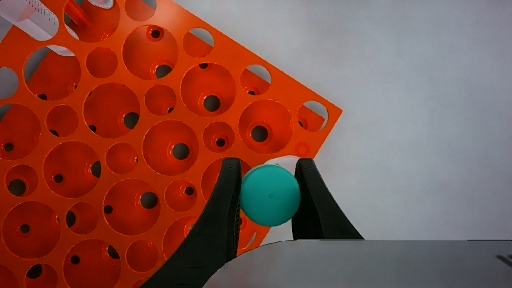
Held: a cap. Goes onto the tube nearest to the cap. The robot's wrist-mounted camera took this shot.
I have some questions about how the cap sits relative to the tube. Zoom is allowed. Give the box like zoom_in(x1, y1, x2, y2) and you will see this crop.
zoom_in(170, 90, 320, 240)
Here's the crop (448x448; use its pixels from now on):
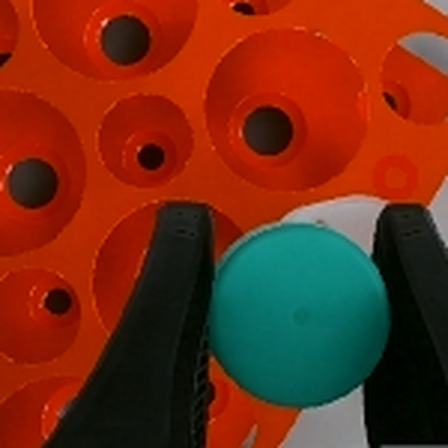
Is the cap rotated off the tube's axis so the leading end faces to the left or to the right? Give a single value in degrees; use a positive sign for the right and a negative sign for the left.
1
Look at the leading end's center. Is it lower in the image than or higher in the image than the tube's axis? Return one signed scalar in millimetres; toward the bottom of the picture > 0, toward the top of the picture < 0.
5.7
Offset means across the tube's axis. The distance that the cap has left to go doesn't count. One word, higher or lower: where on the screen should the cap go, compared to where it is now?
higher
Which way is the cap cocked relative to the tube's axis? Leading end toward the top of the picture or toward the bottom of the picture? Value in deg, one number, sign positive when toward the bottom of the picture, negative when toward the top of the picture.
0
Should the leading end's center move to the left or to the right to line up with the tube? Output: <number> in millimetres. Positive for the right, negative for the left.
10.3
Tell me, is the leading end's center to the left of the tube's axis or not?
Yes
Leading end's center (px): [293, 311]
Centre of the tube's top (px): [360, 259]
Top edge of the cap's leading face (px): [292, 220]
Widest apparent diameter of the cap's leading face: 183 px
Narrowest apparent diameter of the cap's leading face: 180 px
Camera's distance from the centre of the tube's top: 17.3 cm
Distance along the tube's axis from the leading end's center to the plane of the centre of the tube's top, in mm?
Can't tell exactly when looking along the axis: roughly 4 to 22 mm. A side view would settle it.
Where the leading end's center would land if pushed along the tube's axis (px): [281, 303]
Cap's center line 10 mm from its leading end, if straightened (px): [301, 316]
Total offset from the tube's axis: 11.7 mm
